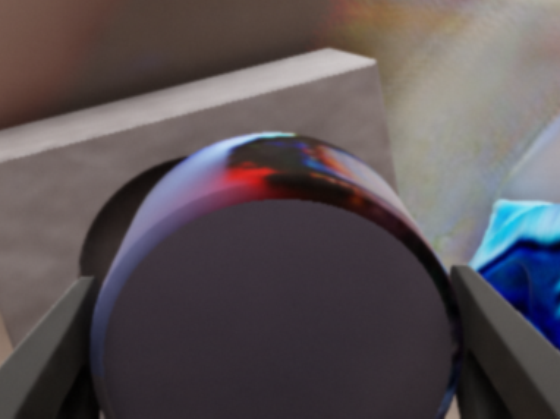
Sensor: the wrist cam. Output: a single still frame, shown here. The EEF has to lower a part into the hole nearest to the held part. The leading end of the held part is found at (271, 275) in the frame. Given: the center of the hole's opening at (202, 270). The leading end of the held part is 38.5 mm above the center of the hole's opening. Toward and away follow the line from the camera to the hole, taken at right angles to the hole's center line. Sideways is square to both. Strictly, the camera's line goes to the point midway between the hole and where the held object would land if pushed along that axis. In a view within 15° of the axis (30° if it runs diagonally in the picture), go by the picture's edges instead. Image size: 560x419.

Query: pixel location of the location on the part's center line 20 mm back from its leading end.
(275, 322)
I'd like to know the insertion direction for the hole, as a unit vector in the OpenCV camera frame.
[-0.27, -0.21, 0.94]
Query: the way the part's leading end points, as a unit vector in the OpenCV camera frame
[-0.04, -0.23, 0.97]
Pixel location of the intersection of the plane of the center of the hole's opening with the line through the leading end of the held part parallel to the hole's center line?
(233, 217)
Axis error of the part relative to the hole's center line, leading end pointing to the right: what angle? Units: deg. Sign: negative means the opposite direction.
13
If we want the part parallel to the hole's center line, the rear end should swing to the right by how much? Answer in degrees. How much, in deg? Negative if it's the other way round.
13
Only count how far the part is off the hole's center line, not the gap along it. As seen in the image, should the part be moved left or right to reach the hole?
Left
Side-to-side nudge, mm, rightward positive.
-14.1 mm
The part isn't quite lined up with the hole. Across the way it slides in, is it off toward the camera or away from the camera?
toward
